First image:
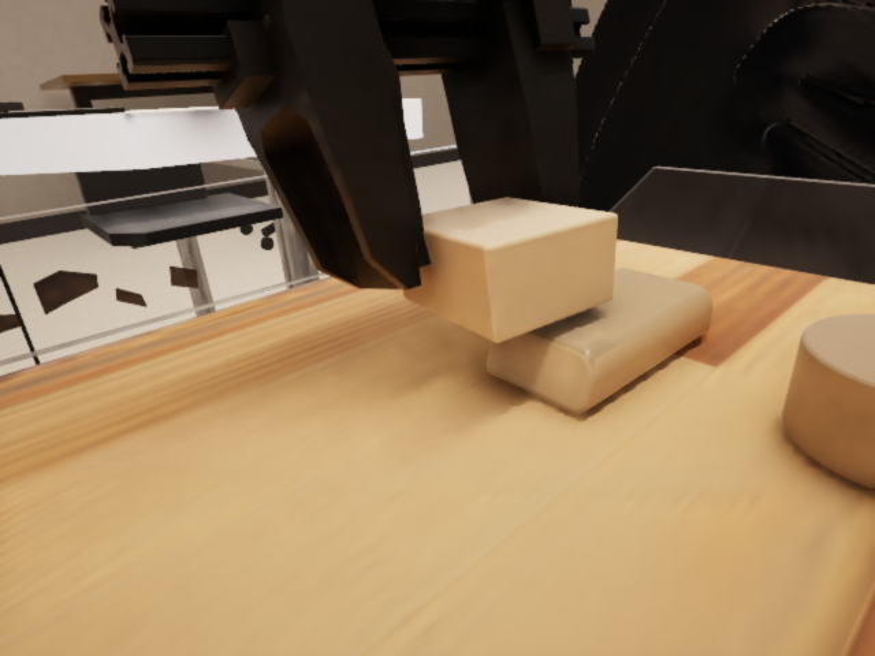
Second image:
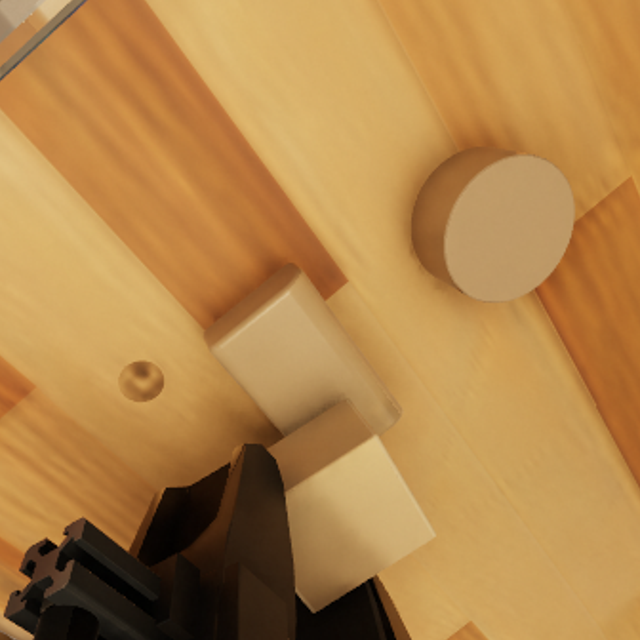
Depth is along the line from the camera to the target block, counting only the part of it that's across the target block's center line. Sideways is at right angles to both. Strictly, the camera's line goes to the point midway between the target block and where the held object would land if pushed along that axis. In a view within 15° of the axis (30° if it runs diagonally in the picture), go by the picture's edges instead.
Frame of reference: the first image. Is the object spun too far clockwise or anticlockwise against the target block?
clockwise
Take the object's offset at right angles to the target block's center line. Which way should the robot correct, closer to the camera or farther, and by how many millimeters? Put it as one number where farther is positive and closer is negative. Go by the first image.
+6 mm
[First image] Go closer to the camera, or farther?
Farther.
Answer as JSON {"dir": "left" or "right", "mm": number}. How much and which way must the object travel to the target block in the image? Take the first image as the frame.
{"dir": "right", "mm": 20}
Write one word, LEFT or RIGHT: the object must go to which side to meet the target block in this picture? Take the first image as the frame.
RIGHT
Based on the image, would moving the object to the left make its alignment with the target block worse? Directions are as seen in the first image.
Yes
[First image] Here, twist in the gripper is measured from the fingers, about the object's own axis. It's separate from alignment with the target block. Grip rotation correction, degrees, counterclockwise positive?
+6°
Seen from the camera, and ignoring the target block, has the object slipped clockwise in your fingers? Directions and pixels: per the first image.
Yes
